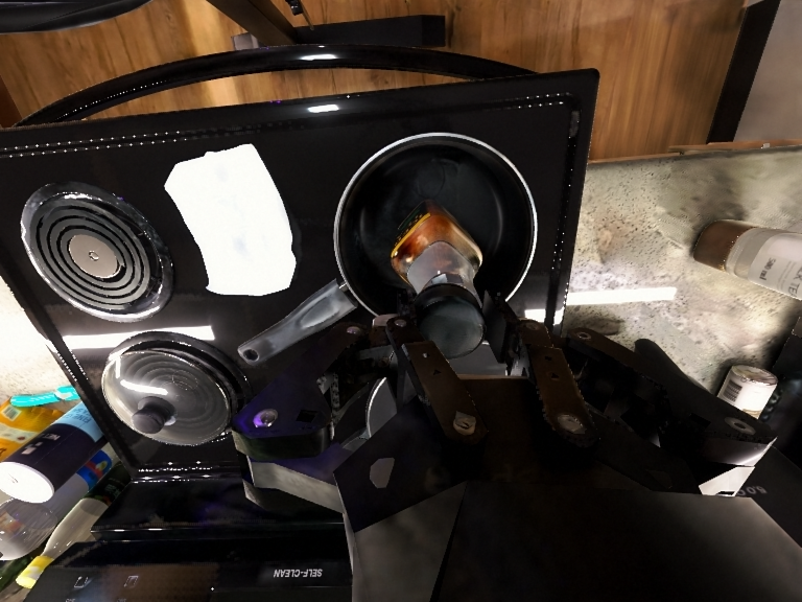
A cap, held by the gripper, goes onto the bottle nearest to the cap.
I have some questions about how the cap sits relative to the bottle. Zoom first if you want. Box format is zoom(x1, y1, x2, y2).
zoom(370, 240, 490, 360)
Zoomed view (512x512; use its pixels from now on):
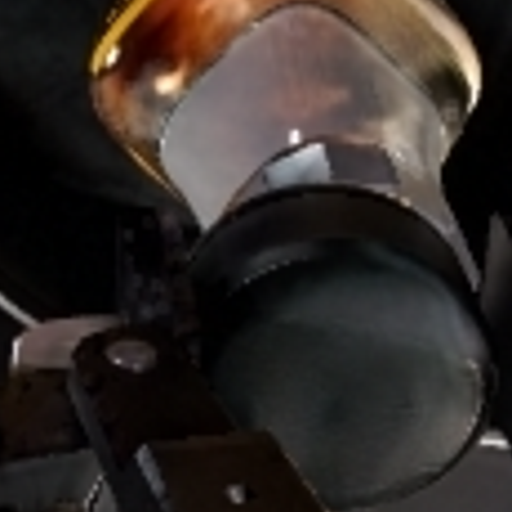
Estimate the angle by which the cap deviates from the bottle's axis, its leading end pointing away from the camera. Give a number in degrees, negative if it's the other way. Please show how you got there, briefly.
If it were straight, the cap would be seen about 28° from end-on
It's seen about 28° from end-on
Its rear end leans 28 - 28 = 0°
Answer: 0
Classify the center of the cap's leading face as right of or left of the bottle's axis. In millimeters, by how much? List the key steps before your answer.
Leading end at (322, 314), bottle at (350, 298)
Gap along the axis ≈ 5.9 mm
Pushed straight on, it lands at (317, 294)
Its miss has a component of 31.0 px left
Scale that way ≈ 7.42 px/mm
Offset = 31.0 / 7.42 = 4.2 mm
Answer: 4.2 mm left
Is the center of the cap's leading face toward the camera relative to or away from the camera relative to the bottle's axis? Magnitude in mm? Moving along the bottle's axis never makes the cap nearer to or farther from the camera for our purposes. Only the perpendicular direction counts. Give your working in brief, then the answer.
Leading end at (322, 314), bottle at (350, 298)
Gap along the axis ≈ 5.9 mm
Pushed straight on, it lands at (317, 294)
Its miss has a component of 11.4 px toward the camera
Scale that way ≈ 6.59 px/mm
Offset = 11.4 / 6.59 = 1.7 mm
Answer: 1.7 mm toward
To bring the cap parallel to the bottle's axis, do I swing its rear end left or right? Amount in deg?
0°
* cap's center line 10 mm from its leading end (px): (331, 351)
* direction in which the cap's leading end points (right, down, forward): [0.01, -0.43, 0.90]
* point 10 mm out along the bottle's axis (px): (360, 333)
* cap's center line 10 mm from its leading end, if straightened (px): (330, 351)
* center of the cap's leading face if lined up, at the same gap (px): (356, 318)
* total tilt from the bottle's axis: 1°
